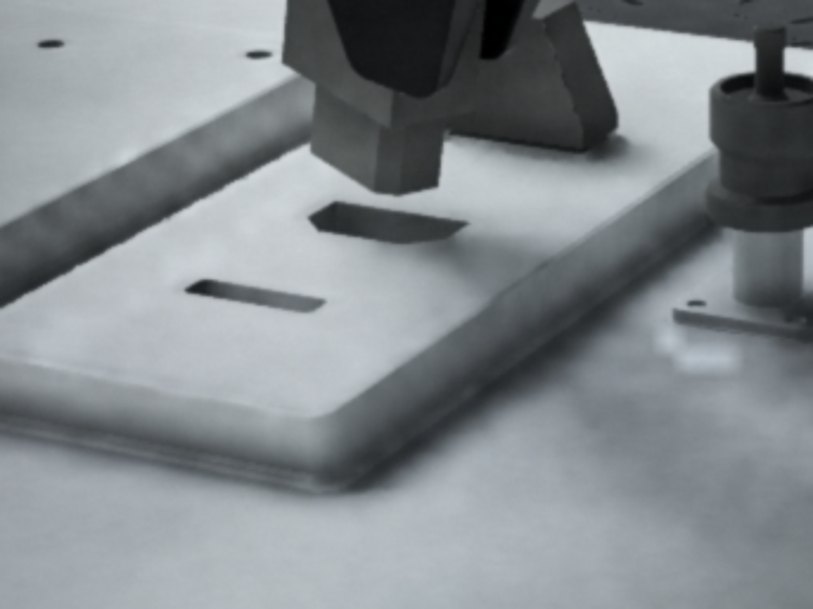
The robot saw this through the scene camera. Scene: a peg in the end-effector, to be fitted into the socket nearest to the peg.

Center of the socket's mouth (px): (381, 223)
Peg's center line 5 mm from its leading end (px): (372, 127)
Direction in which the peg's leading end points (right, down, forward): [-0.13, 0.87, 0.47]
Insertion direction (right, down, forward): [0.00, 0.92, 0.40]
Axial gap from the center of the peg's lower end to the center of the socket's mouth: 0.007 m
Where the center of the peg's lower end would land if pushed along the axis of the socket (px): (371, 220)

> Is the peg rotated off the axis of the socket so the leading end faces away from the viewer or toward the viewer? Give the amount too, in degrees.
Away, 6 deg

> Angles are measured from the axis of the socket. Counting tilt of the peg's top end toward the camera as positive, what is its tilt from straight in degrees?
6°

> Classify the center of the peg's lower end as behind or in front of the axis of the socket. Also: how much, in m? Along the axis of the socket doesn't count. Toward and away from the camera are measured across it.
Behind, 0.001 m

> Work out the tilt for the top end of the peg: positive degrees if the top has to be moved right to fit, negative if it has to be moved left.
-7°

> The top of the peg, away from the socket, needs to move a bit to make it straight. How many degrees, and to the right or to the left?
7° to the left

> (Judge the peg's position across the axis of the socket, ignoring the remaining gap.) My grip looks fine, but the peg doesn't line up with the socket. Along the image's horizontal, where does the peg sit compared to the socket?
To the left of it.

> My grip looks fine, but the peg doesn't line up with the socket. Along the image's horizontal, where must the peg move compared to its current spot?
To the right of it.
